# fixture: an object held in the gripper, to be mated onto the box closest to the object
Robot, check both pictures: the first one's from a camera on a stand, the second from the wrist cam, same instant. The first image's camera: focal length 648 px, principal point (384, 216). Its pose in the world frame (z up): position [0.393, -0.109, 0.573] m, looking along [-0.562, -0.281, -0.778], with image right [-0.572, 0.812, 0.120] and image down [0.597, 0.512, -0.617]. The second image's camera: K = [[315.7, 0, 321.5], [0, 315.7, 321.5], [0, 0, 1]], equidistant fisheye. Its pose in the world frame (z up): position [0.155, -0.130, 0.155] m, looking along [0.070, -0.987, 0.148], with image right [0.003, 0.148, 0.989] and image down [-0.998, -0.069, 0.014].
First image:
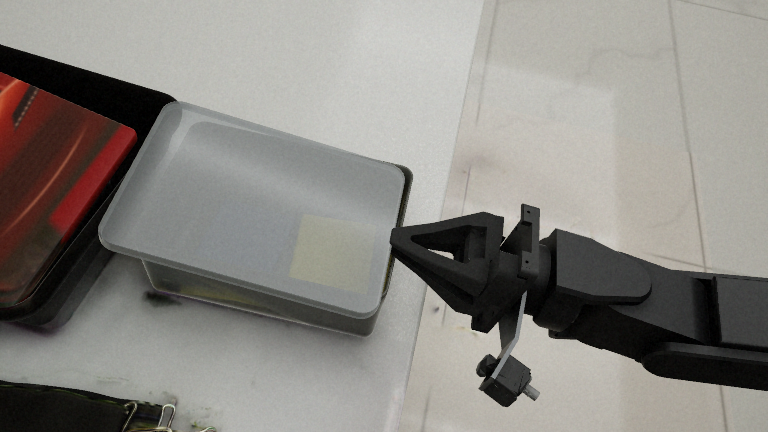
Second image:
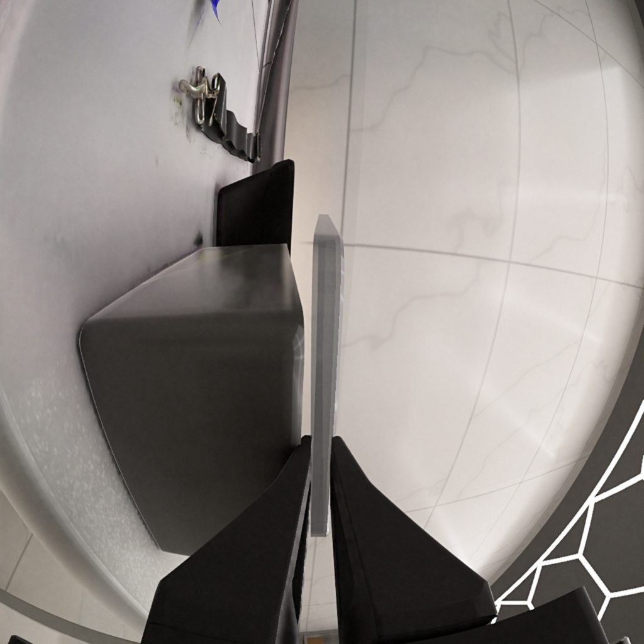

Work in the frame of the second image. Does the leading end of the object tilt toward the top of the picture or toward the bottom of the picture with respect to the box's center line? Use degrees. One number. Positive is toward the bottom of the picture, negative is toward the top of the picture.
-1
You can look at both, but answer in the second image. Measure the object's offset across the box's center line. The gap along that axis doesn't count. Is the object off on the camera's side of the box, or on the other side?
the camera's side
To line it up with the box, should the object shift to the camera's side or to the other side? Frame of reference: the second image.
the other side
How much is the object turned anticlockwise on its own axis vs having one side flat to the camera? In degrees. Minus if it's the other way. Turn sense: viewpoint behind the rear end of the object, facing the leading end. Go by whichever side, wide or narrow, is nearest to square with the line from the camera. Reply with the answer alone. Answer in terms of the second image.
24
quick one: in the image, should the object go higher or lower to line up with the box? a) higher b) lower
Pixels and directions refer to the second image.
b
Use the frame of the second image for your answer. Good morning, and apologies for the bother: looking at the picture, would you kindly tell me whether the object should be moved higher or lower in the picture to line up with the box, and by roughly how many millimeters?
Lower, by 22.3 mm
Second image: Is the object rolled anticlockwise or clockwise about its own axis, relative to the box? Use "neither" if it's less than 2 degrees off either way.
neither
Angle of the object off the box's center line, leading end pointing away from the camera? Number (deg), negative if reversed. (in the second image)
8
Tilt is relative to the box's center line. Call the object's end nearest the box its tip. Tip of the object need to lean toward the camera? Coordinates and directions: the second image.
Yes
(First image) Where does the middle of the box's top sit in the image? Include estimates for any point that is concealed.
(282, 202)
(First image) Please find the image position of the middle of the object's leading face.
(264, 206)
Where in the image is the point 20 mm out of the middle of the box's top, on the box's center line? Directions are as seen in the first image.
(282, 185)
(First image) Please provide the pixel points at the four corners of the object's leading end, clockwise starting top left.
(168, 103), (405, 174), (374, 323), (91, 245)
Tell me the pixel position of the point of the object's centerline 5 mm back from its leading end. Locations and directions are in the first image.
(265, 202)
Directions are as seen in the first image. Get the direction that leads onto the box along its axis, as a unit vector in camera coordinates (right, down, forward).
[-0.12, 0.62, 0.78]
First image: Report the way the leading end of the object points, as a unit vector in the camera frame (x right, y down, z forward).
[-0.24, 0.55, 0.80]
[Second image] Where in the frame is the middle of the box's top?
(287, 370)
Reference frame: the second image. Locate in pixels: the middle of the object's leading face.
(315, 335)
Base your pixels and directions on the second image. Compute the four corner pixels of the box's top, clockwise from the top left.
(286, 241), (306, 321), (297, 573), (282, 383)
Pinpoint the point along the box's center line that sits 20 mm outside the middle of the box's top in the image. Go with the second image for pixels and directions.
(318, 370)
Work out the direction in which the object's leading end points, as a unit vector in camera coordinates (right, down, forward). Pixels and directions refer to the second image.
[-1.00, -0.02, -0.01]
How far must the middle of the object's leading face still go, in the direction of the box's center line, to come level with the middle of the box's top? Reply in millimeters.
17.5 mm
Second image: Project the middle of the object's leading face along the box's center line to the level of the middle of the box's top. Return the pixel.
(287, 335)
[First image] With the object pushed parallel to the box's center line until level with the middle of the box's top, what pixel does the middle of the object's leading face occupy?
(265, 220)
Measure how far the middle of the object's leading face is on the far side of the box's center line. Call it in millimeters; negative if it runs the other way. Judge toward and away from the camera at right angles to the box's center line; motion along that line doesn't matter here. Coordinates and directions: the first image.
-18.1
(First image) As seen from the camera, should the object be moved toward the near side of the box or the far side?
far
